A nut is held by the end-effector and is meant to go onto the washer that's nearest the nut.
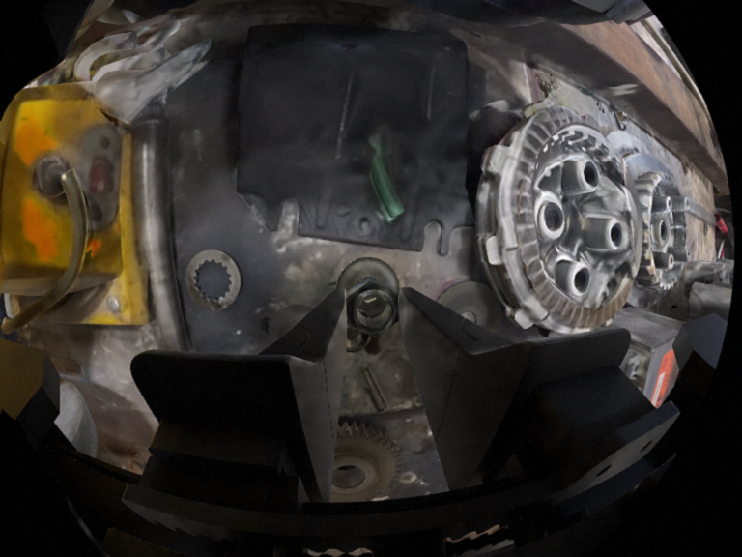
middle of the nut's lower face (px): (371, 304)
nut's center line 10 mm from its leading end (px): (373, 313)
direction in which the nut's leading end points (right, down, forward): [-0.08, -0.26, 0.96]
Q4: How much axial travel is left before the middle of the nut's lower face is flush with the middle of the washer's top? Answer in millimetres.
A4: Can't tell exactly when looking along the axis: about 10 to 24 mm. A look from the side would help.
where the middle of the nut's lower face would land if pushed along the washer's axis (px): (365, 296)
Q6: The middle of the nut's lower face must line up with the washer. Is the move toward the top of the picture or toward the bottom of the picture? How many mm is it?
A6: 3.2 mm up
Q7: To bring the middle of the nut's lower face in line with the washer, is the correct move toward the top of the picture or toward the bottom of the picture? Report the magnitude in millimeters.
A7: 3.2 mm up
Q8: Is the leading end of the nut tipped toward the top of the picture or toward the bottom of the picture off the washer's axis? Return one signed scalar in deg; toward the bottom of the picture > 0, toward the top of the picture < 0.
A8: -7
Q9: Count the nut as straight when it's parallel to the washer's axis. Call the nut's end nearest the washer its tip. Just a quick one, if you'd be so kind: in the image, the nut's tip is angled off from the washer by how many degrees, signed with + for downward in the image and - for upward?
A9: -7°
